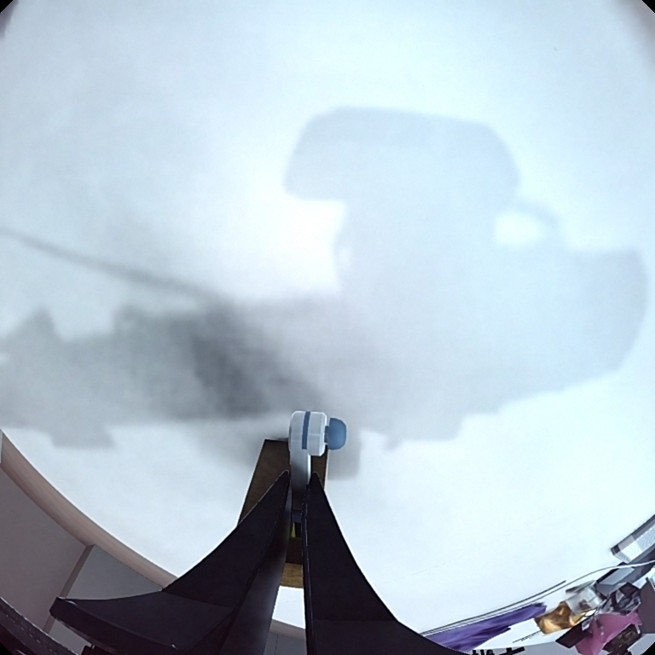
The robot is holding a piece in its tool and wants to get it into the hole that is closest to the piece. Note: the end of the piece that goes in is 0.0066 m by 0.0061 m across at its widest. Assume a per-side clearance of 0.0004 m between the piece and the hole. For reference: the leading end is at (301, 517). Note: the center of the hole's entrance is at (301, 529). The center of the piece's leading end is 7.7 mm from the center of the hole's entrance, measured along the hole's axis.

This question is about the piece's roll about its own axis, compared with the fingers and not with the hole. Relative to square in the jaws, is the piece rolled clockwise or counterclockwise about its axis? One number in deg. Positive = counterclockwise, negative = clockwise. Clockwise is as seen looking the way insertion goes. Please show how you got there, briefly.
Across its leading end, its midline runs from (293, 516) to (310, 518)
Square in the fingers, that would run from (293, 516) to (310, 517)
So it's rolled about 2° clockwise
=> -2
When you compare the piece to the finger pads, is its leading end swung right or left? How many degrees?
0 deg
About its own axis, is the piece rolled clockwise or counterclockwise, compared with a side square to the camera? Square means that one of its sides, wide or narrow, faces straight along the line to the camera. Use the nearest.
Clockwise
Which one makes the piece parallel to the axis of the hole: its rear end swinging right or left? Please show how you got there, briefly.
Leading end at (301, 517)
30 mm back along its center line: (301, 449)
If it were straight, that would be at (299, 464)
The difference has a component of 3.3 px right
At about 3.29 px/mm, that's 3.3 / 3.29 = 1.0 mm
Its rear end leans asin(1.0 / 30) = 2° that way, so its leading end points left
=> Left
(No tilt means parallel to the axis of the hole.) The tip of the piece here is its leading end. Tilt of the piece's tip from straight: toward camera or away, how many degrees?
Toward, 14°
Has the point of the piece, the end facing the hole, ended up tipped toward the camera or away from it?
Toward the camera
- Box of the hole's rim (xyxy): [291, 520, 311, 538]
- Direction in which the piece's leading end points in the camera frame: [-0.04, 0.99, 0.15]
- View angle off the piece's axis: 46 deg
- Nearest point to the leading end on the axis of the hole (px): (301, 519)
